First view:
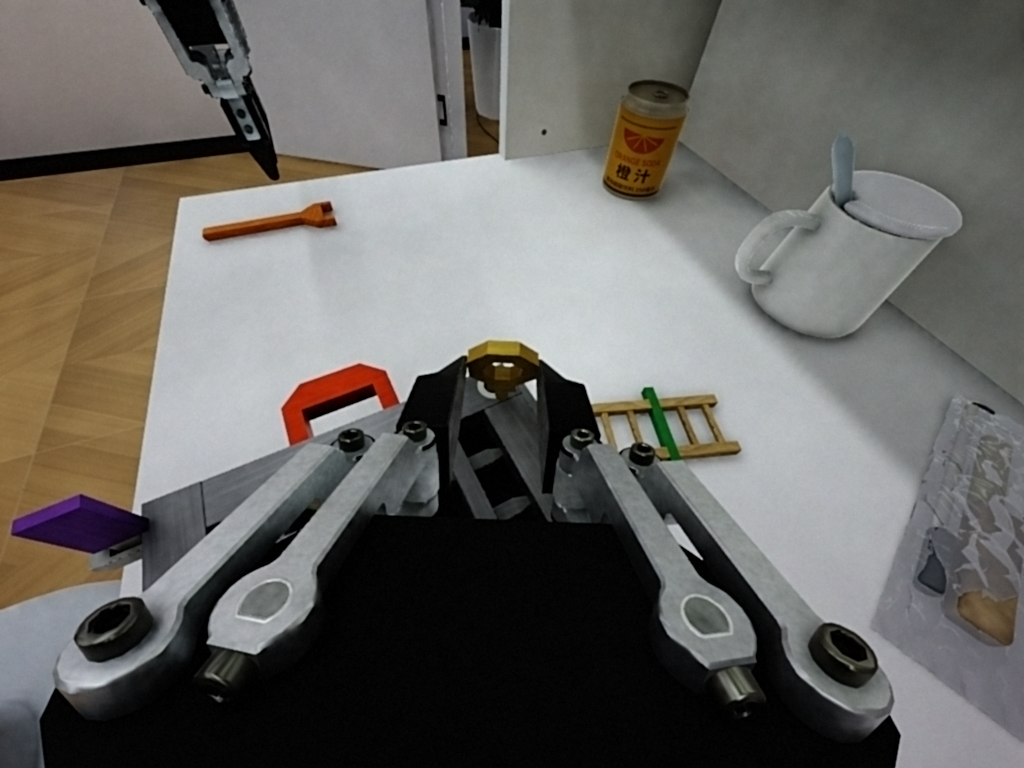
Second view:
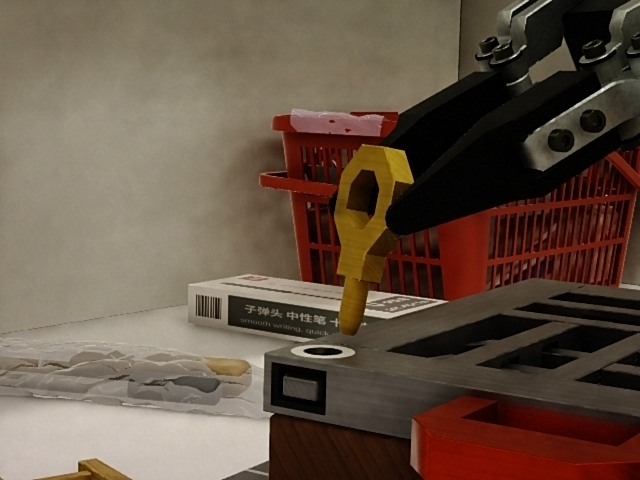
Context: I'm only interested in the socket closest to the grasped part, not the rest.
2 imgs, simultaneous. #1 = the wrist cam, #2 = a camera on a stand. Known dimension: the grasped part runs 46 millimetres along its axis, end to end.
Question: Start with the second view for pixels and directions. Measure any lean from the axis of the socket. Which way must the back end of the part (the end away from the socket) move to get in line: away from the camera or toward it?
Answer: Toward it
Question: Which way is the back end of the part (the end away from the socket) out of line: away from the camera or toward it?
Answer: Away from the camera
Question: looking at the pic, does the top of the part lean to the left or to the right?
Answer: right
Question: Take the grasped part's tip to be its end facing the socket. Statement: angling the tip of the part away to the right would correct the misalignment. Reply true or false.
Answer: true
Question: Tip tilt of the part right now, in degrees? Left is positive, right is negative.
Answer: +9.4°
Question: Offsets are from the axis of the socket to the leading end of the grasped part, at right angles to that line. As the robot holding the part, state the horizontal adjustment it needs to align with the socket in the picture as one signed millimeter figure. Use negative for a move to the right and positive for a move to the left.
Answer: +6 mm
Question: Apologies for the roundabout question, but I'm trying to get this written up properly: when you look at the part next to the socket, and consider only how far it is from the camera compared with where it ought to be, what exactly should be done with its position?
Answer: Move it closer to the camera
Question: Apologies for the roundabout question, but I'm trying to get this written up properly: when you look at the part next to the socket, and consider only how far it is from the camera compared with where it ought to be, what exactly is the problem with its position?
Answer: It's too far from the camera
